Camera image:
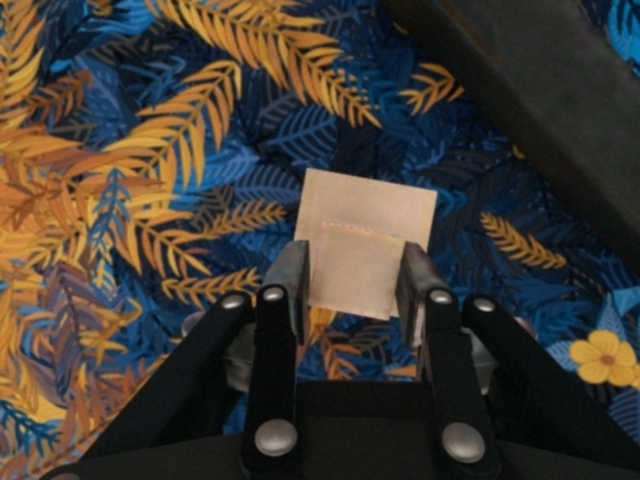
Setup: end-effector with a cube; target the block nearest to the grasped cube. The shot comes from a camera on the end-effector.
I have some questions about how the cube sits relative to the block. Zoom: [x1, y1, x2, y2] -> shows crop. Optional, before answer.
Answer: [210, 150, 520, 460]
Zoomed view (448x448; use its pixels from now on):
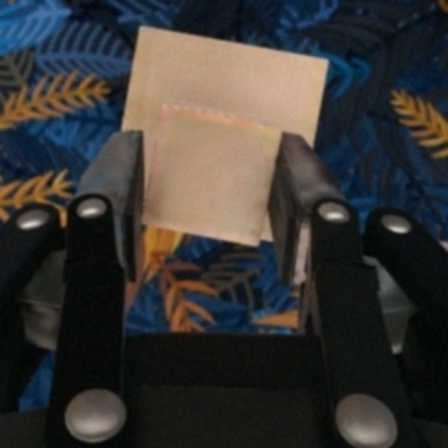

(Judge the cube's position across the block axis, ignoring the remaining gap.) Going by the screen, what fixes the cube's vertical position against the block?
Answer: Bring it higher

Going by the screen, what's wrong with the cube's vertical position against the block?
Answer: It's low

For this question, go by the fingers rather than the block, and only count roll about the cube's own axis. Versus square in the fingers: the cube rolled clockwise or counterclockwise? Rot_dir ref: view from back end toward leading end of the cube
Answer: Clockwise

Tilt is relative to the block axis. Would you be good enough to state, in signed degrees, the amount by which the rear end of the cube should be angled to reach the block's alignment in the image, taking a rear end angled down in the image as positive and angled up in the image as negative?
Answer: -4°

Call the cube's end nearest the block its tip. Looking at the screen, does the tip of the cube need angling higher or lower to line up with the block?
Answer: Lower
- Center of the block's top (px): x=217, y=136
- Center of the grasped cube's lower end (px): x=208, y=158
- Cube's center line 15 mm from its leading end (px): x=209, y=167
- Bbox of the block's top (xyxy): [106, 24, 330, 246]
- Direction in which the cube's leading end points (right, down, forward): [0.06, -0.11, 0.99]
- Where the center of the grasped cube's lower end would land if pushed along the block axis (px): x=204, y=154
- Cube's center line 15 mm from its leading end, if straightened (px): x=213, y=163
